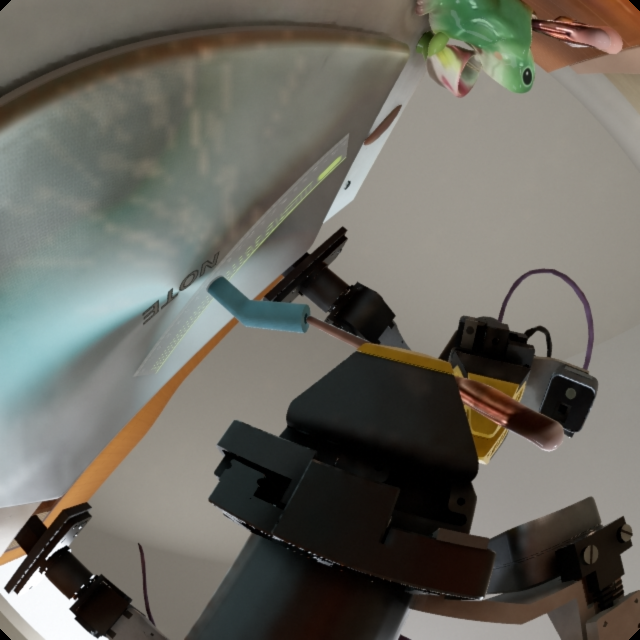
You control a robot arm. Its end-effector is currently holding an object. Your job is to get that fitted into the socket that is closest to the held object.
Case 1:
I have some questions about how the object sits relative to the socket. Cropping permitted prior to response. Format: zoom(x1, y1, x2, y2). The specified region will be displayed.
zoom(270, 280, 370, 380)
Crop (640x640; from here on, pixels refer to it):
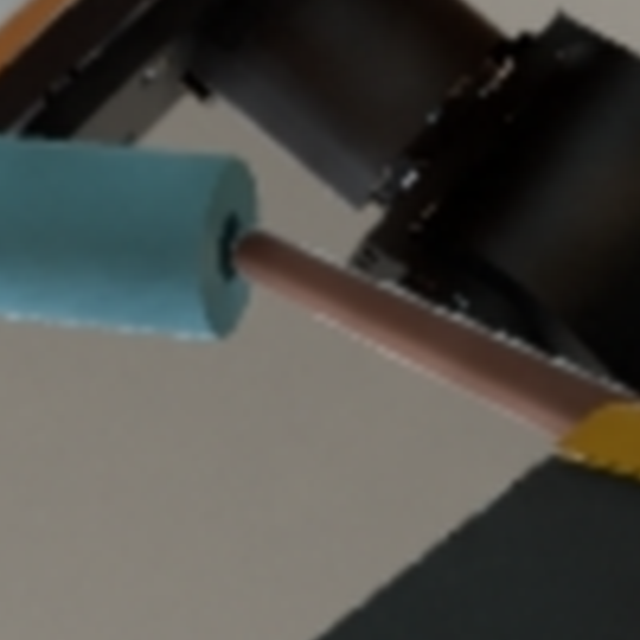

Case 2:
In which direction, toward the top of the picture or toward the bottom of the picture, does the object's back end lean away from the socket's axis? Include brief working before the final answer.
Leading end at (237, 245)
30 mm back along its center line: (515, 388)
If it were straight, that would be at (573, 277)
The difference has a component of 113.9 px toward the bottom of the picture
At about 12.07 px/mm, that's 113.9 / 12.07 = 9.4 mm
Its back end leans asin(9.4 / 30) = 18° that way, so its leading end points toward the top of the picture
So: down

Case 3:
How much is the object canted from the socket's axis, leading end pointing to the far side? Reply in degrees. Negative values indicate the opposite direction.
17

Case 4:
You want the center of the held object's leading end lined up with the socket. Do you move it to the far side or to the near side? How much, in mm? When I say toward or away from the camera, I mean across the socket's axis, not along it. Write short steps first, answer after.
Leading end at (237, 245), socket at (230, 248)
Gap along the axis ≈ 1.3 mm
Pushed straight in, it lands at (224, 244)
Its miss has a component of 6.6 px to the near side
Scale that way ≈ 3.56 px/mm
Offset = 6.6 / 3.56 = 1.9 mm
So: 1.9 mm to the far side
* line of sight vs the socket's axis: 72°
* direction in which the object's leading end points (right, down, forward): [-0.77, -0.39, 0.51]
